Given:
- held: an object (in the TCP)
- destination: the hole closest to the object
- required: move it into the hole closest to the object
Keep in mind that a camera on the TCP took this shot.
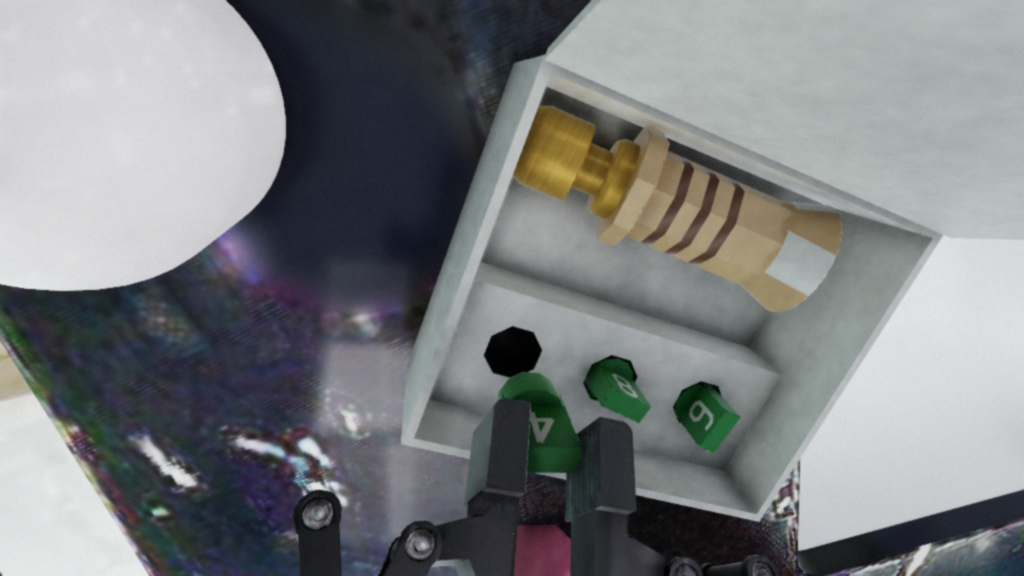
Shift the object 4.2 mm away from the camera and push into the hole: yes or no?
Yes. It's already straight, so go ahead.
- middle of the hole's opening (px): (513, 352)
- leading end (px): (526, 395)
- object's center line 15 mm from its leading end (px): (536, 428)
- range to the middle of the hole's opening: 17.2 cm
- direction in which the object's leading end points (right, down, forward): [-0.13, -0.33, 0.93]
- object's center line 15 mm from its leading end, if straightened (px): (537, 429)
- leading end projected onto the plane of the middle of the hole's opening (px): (509, 341)
